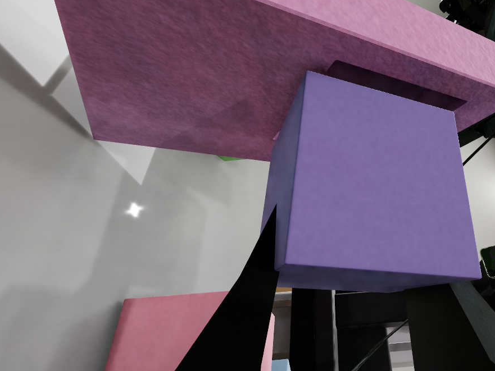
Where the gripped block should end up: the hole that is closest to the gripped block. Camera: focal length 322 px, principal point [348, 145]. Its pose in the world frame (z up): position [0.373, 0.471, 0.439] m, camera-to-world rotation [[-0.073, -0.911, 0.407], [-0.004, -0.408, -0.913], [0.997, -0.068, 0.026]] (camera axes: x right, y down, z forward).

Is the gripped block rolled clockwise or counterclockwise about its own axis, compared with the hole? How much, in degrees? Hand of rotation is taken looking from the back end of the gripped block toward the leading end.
8° counterclockwise

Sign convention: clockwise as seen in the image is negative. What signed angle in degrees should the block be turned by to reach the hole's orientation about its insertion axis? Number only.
-8

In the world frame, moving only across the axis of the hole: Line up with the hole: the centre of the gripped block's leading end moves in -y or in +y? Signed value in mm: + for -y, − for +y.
4.4

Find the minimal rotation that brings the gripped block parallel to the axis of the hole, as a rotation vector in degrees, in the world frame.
[0, 5, 5]

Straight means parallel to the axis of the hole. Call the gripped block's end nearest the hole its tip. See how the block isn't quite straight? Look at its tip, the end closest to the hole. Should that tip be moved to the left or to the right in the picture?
Left

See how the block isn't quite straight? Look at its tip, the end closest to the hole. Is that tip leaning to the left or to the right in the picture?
Right

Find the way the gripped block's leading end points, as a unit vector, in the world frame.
[0.99, -0.09, 0.09]

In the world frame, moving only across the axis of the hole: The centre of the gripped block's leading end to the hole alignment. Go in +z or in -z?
+z

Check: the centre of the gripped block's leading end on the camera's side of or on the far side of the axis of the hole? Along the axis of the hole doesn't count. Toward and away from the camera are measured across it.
camera's side

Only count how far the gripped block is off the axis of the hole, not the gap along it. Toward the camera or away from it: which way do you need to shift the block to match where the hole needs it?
Away

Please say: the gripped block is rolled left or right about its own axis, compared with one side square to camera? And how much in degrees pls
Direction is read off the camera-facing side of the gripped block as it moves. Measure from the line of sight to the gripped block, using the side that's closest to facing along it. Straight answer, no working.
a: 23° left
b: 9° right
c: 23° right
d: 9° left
c

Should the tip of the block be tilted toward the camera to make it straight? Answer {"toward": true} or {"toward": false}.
{"toward": true}

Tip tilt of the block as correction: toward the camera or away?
As correction, the tip should be tilted 5° toward the camera.

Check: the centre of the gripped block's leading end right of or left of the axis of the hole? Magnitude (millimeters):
5.0 mm left

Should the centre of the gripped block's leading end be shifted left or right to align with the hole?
right

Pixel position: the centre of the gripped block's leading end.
[355, 132]

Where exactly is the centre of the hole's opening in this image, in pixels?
[365, 121]

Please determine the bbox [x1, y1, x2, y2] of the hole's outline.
[272, 59, 471, 156]

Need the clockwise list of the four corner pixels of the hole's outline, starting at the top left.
[335, 59], [471, 101], [382, 156], [272, 139]

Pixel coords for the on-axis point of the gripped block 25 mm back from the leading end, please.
[354, 187]

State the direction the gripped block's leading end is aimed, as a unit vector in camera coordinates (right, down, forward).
[0.02, -0.87, 0.48]

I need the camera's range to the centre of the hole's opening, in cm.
14.6 cm

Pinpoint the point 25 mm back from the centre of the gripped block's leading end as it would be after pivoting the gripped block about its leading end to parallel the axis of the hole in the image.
[360, 188]

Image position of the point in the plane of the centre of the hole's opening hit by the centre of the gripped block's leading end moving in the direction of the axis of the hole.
[353, 117]
